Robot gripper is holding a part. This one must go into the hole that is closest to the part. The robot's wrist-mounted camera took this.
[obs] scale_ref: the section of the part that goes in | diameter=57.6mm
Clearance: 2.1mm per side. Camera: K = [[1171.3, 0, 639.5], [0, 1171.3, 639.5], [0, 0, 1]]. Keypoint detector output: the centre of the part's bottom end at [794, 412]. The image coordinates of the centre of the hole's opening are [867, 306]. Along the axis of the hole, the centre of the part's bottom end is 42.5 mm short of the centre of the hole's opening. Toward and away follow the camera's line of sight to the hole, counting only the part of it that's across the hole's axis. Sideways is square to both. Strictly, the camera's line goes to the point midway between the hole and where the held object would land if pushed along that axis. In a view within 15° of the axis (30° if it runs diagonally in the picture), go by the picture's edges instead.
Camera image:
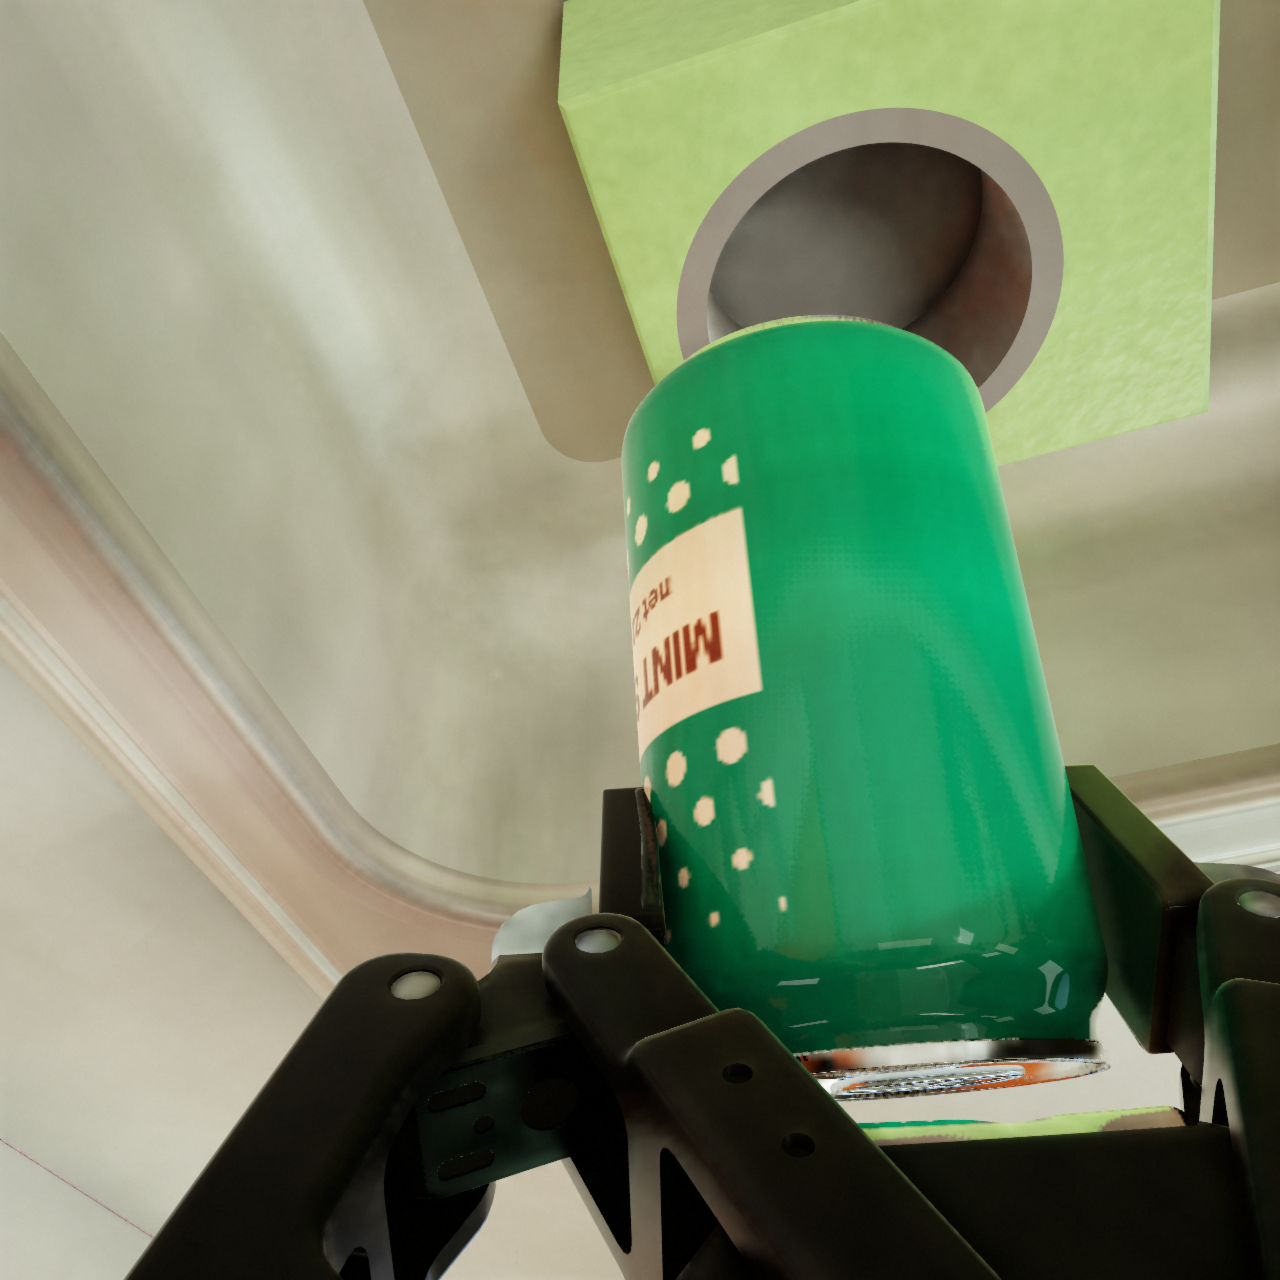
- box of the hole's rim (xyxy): [706, 142, 1031, 442]
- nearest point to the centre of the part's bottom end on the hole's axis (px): [912, 428]
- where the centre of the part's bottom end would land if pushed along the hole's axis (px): [766, 291]
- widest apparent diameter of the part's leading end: 306 px
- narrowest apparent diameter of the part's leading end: 177 px
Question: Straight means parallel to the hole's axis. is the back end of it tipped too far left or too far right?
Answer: left
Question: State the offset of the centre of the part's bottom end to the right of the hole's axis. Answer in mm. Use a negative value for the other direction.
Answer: -17.3
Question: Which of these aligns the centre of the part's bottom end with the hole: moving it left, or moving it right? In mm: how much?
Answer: right, 17.3 mm
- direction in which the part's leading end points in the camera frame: [-0.06, -0.90, 0.42]
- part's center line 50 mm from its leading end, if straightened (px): [842, 617]
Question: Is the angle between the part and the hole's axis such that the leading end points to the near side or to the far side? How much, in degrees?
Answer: near side, 21°
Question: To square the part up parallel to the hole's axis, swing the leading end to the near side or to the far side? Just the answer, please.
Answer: far side
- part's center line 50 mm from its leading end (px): [835, 695]
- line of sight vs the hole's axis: 30°
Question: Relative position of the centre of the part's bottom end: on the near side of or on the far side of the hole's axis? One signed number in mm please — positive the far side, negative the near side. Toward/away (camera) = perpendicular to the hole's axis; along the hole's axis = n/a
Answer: -10.4
